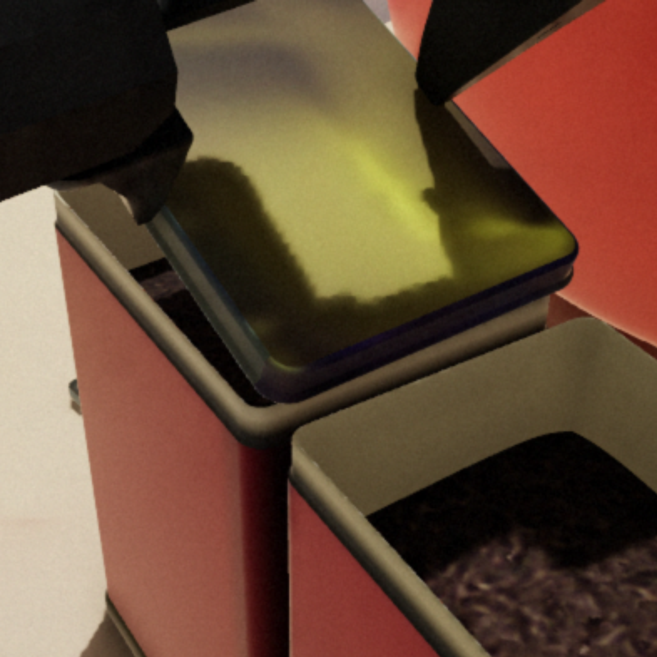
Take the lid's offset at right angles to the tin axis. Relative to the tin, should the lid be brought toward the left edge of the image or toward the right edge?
It should be brought toward the left edge.
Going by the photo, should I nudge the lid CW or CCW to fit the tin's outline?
Nudge it 2.0° CW.
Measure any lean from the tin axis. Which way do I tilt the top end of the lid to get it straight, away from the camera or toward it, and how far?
Away from the camera, 16.3 degrees
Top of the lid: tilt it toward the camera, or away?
Away
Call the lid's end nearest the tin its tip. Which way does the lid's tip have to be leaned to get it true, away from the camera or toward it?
Toward
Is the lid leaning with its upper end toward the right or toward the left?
Its upper end is leaning toward the right.
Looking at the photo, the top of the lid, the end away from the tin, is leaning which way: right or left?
right
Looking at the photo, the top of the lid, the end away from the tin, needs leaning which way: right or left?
left
